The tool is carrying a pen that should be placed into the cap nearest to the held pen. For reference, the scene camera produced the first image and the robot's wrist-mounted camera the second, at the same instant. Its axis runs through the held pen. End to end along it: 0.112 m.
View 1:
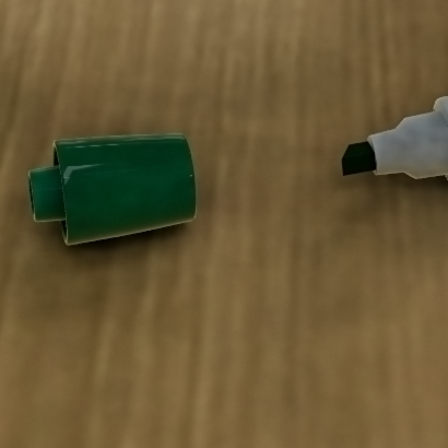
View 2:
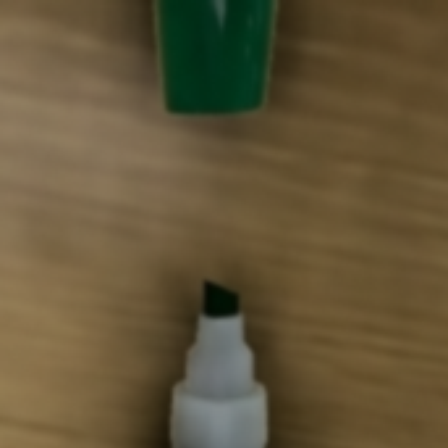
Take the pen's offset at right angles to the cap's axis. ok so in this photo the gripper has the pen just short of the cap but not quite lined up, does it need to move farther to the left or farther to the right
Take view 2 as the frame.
farther to the left
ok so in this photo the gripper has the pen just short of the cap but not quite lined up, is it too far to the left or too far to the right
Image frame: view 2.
too far to the right
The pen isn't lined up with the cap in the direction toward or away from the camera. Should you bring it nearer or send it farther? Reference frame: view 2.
Nearer
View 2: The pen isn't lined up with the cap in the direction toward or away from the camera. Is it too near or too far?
Too far
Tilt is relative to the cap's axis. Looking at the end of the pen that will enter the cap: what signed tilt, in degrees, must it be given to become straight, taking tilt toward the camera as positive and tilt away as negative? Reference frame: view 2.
6°
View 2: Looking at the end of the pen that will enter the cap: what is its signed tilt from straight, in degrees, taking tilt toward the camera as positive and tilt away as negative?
-6°
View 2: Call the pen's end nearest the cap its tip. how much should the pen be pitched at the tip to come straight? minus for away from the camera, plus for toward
+6°
